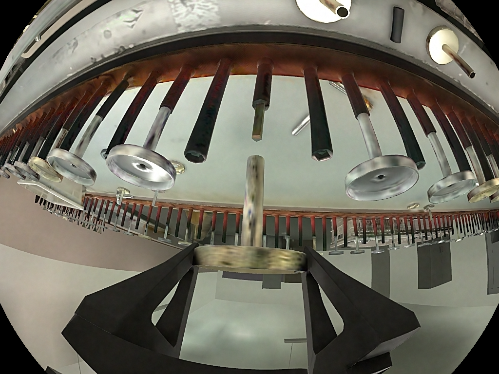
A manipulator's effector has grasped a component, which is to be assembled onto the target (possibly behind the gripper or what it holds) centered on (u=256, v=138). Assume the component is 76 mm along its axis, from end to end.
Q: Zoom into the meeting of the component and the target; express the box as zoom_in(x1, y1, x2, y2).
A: zoom_in(190, 110, 290, 210)
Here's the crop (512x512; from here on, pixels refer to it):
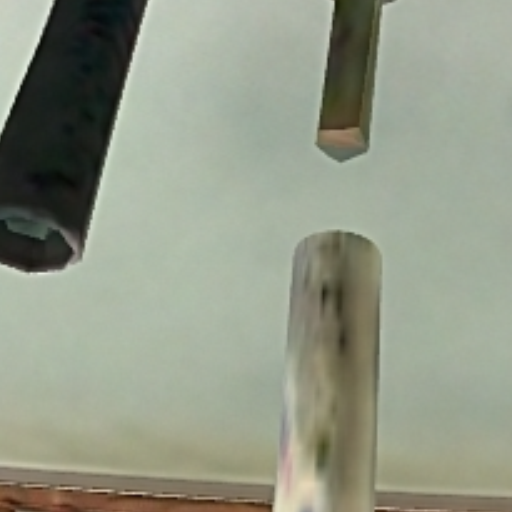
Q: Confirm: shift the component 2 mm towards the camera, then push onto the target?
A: Not yet. That move goes the wrong way. Tilt the component's rear end 4° away from the camera, pivoting on its leading end. Shift the component 2 mm away from the camera. Then push it straight on.
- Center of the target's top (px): [342, 146]
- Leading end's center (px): [337, 257]
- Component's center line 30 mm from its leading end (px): [327, 452]
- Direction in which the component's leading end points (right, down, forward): [0.06, -0.88, 0.47]
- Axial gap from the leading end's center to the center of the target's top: 22 mm
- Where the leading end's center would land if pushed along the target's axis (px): [346, 139]
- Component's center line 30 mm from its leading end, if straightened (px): [322, 457]
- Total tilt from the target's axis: 4°
